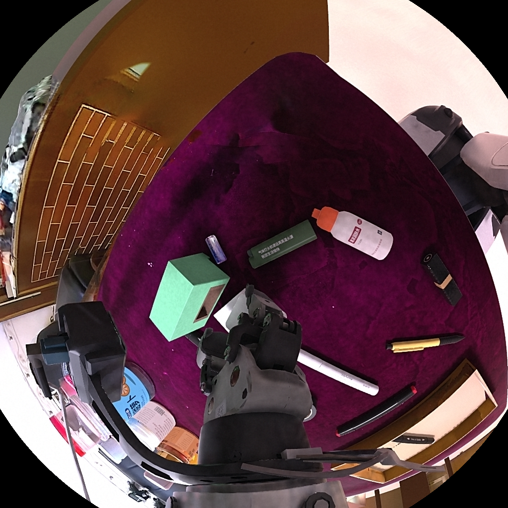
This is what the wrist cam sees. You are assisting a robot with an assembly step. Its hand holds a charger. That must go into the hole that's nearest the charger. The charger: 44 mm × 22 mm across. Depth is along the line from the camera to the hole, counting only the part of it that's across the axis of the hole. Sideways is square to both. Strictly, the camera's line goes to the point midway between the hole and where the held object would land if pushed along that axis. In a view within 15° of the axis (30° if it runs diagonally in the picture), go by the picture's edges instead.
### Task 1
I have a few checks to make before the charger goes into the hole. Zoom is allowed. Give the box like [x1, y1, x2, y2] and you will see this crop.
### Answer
[160, 230, 290, 360]
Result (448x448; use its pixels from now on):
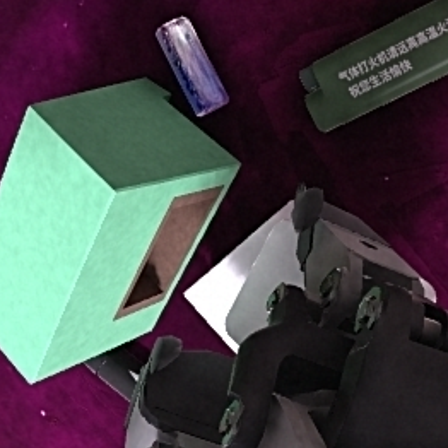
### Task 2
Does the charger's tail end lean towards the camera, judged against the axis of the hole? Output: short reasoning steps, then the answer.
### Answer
If it were straight, the charger would be seen about 74° from end-on
It's seen about 70° from end-on
Its tail end leans 74 - 70 = 4° towards the camera, so its leading end points away from the camera
Answer: yes
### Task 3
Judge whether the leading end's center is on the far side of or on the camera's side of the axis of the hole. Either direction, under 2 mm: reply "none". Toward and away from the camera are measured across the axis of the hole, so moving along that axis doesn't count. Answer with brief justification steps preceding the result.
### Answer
Leading end at (268, 266), hole at (167, 254)
Gap along the axis ≈ 33.6 mm
Pushed straight in, it lands at (190, 199)
Its miss has a component of 19.5 px towards the camera
Scale that way ≈ 1.2 px/mm
Offset = 19.5 / 1.2 = 16.2 mm
Answer: camera's side
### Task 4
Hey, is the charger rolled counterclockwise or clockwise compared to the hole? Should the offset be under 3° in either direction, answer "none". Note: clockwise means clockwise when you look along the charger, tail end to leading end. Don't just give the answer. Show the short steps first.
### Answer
Across its leading end, its midline runs from (241, 316) to (297, 212)
Matched to the hole, that would run from (242, 315) to (296, 212)
So it's rolled about 1° clockwise
Answer: none
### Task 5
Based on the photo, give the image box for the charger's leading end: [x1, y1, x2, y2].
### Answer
[220, 207, 315, 324]
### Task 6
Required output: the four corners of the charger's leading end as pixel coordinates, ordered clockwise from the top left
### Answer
(277, 217), (315, 207), (260, 307), (220, 324)
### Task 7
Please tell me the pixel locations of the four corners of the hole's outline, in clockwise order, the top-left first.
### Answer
(172, 208), (214, 197), (163, 292), (122, 309)
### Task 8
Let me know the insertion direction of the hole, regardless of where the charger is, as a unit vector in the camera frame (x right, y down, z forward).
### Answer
[-0.76, -0.54, 0.36]
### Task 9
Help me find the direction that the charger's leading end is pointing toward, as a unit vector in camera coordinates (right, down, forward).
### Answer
[-0.76, -0.49, 0.42]
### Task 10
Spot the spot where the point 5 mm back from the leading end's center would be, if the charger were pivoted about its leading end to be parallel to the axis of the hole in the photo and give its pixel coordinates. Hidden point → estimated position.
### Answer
(280, 276)
